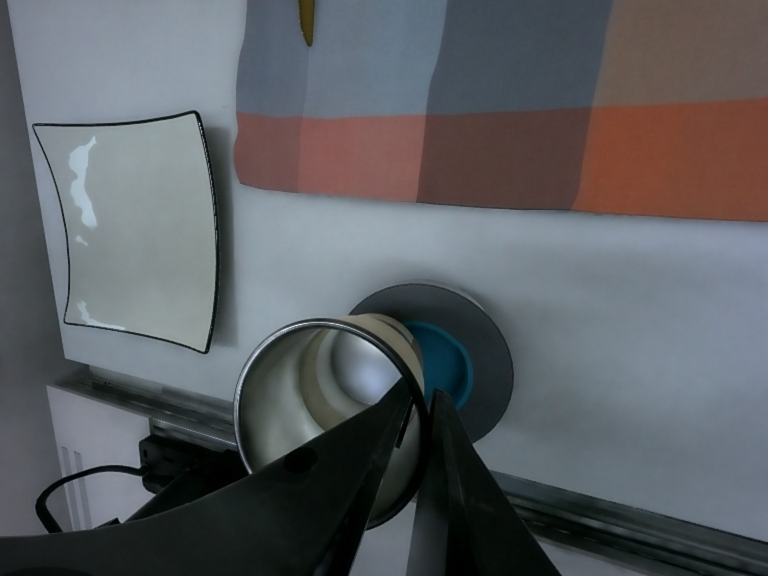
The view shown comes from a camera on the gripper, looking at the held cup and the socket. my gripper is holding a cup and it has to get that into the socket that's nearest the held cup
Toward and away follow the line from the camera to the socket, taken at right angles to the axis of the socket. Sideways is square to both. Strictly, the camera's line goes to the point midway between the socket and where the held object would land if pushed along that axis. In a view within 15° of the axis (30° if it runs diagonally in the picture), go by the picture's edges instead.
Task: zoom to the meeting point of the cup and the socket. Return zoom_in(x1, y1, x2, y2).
zoom_in(230, 260, 520, 550)
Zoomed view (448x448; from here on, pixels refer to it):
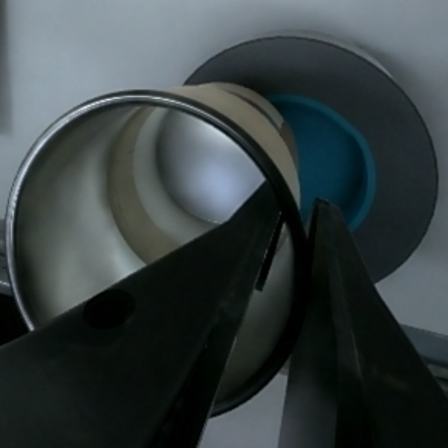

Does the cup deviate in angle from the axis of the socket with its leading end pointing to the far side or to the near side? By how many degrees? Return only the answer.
Far side, 8 deg
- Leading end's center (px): [222, 154]
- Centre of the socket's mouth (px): [286, 173]
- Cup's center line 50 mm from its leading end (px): [185, 200]
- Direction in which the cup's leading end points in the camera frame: [0.20, 0.01, 0.98]
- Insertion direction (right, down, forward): [0.24, -0.13, 0.96]
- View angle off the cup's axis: 22 deg
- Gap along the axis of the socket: 5 mm
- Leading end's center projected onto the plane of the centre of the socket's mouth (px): [225, 149]
